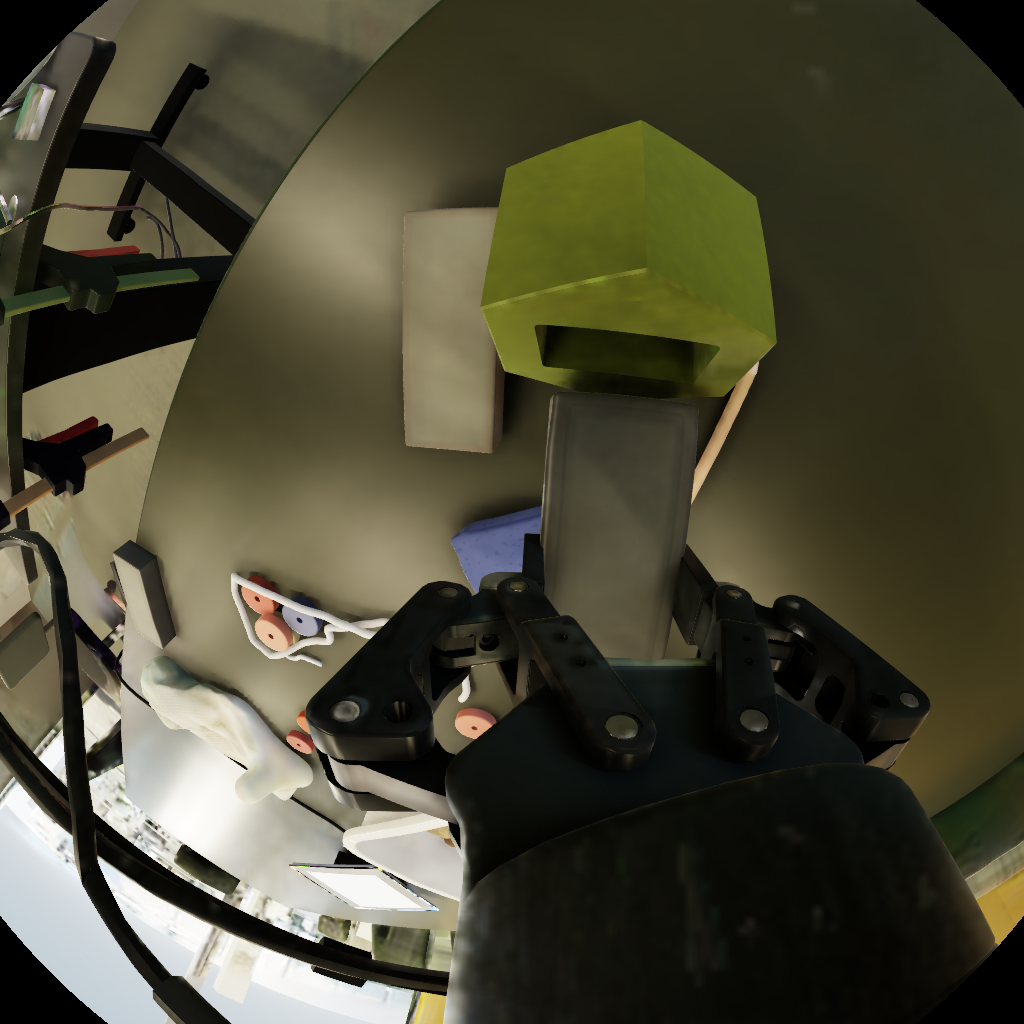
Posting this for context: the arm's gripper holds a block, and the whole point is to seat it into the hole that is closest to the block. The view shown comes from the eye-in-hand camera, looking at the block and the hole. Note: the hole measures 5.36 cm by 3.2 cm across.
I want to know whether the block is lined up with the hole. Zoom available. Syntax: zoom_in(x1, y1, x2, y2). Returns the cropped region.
zoom_in(440, 270, 930, 760)
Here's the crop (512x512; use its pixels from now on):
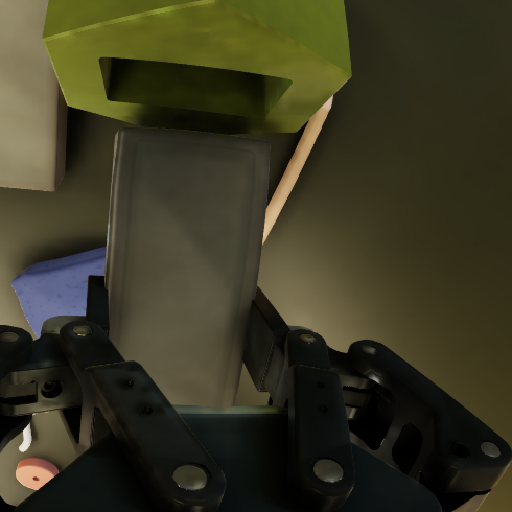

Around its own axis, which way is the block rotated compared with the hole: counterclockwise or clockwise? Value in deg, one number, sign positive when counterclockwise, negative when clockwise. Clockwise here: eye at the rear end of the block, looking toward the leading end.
-6
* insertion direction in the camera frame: [0.12, -0.99, 0.06]

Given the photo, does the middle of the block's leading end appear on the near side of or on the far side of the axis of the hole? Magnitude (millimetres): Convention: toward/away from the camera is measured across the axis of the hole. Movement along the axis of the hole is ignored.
25 mm to the far side

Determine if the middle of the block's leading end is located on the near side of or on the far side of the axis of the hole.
far side

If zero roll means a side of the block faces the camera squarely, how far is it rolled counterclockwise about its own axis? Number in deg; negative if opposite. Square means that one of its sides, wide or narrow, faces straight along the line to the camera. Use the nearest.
-11

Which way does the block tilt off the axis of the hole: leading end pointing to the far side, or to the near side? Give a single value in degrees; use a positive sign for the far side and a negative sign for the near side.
-14

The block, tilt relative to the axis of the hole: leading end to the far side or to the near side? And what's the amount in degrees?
14 degrees to the near side
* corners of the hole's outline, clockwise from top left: (98, 56), (294, 80), (264, 119), (105, 101)
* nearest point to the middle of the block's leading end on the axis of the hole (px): (191, 106)
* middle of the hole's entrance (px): (191, 89)
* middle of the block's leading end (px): (189, 133)
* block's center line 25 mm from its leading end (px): (183, 205)
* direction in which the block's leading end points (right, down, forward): [0.07, -0.98, -0.17]
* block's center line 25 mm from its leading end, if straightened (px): (183, 204)
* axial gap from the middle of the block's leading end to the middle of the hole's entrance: 5 mm
